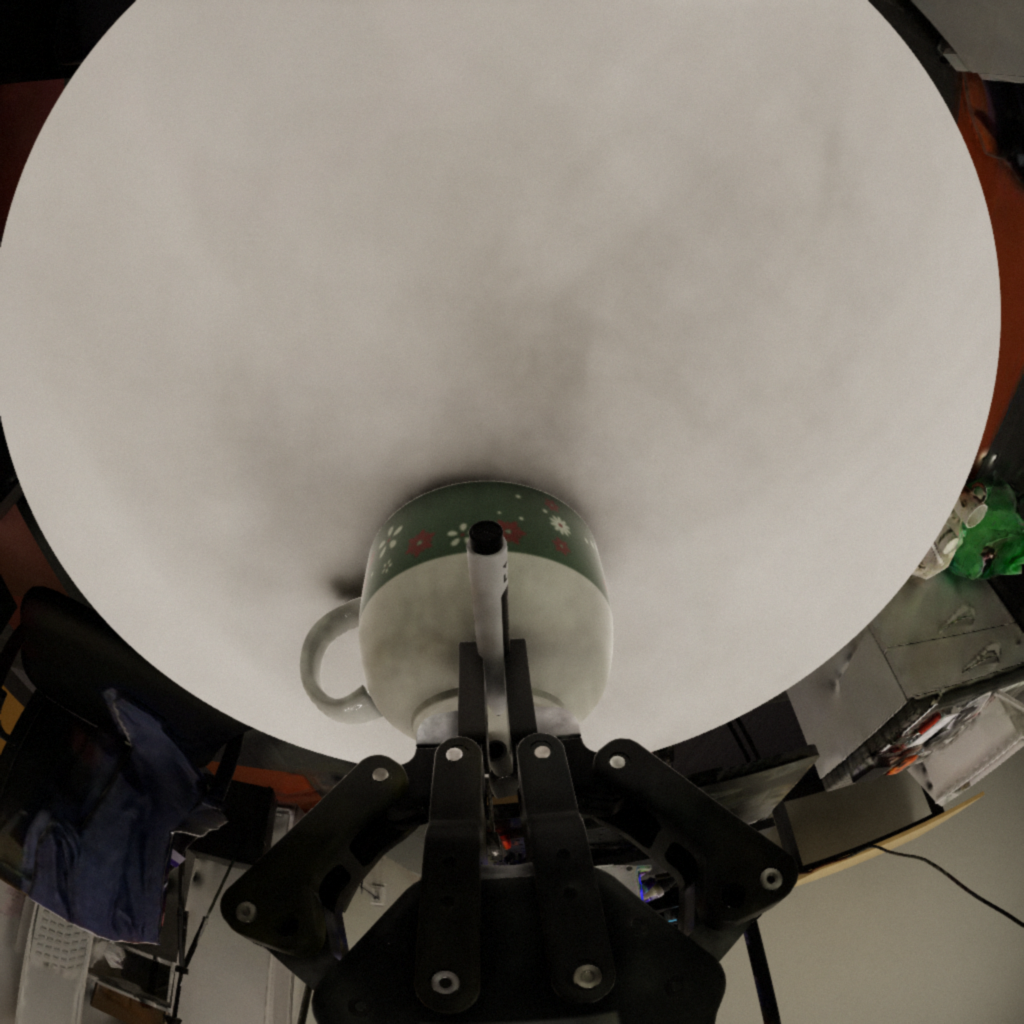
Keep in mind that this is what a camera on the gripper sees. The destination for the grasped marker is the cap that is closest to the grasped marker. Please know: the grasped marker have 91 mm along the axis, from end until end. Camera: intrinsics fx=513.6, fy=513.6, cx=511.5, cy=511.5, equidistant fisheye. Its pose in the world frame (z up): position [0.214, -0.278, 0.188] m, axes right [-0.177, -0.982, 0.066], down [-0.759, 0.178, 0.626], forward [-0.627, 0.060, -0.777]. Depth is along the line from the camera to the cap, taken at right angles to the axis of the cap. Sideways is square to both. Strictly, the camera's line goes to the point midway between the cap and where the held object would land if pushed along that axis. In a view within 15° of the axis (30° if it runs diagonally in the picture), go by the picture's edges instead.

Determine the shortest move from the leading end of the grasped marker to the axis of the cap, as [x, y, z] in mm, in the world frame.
[0.0, 7.0, 1.7]
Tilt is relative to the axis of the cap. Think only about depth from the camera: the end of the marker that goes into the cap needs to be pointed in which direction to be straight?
Toward the camera
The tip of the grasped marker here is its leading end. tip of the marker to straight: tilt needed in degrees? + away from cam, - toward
-4°
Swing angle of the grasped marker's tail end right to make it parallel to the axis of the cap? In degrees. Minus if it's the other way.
-9
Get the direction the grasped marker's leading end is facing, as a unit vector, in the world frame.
[-0.99, 0.16, -0.01]
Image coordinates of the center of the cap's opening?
(494, 750)
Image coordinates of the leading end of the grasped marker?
(498, 715)
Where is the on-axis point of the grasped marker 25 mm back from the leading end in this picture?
(495, 680)
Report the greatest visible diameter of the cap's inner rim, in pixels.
18
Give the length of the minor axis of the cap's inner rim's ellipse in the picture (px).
16
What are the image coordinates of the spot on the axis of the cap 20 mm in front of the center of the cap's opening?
(484, 729)
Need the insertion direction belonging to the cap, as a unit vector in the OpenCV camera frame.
[0.18, 0.76, 0.62]
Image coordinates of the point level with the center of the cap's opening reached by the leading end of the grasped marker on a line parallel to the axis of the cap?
(511, 744)
